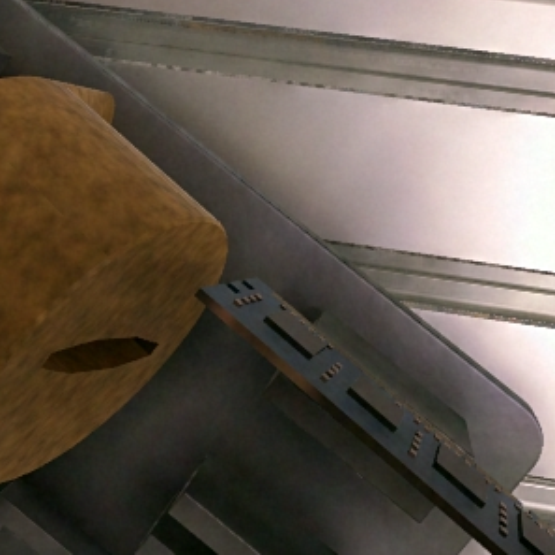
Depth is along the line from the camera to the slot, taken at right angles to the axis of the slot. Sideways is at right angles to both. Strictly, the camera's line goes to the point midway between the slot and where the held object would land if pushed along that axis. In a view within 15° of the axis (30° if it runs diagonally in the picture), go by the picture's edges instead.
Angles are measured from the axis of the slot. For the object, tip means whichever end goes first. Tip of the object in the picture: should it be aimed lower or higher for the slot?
higher
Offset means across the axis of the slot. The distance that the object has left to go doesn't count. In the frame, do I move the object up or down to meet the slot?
down
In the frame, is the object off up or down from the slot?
up
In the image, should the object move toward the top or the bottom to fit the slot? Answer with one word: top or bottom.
bottom
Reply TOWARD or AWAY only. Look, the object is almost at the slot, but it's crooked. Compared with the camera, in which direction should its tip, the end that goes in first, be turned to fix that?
AWAY
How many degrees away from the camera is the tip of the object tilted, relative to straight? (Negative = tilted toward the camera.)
-6°
